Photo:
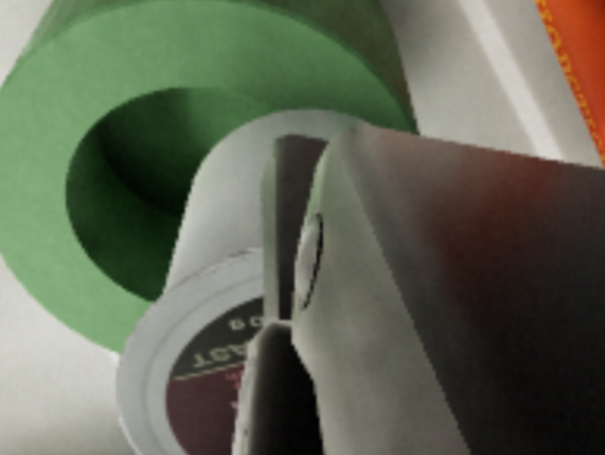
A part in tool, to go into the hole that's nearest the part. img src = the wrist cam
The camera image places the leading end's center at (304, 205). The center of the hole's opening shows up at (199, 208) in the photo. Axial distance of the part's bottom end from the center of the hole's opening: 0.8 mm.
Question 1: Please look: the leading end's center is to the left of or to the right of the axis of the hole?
right
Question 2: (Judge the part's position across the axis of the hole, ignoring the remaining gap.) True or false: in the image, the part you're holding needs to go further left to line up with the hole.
True
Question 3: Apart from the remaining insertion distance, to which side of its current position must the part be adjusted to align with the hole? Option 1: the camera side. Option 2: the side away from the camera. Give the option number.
2
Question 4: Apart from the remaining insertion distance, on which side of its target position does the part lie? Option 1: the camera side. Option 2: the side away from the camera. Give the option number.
1
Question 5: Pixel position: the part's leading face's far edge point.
(296, 294)
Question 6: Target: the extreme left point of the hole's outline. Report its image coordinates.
(65, 197)
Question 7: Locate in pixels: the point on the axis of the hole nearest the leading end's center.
(199, 211)
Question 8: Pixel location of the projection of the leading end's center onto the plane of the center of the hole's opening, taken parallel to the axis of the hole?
(304, 203)
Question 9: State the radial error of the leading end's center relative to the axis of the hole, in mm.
17
